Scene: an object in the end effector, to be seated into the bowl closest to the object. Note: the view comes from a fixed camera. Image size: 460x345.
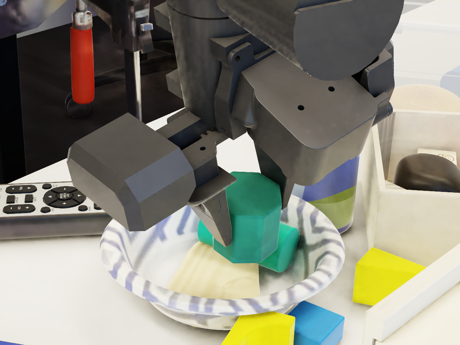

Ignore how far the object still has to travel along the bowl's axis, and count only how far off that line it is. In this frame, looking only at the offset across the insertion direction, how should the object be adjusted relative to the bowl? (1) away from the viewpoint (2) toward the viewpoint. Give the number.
1

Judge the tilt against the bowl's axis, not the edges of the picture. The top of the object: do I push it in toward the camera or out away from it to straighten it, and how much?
Out away from the camera, 16 degrees

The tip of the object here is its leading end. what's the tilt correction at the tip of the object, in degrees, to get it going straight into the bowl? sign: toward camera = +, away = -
+16°

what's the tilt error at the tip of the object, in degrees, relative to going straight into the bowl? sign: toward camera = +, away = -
-16°

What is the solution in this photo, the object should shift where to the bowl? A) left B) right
A
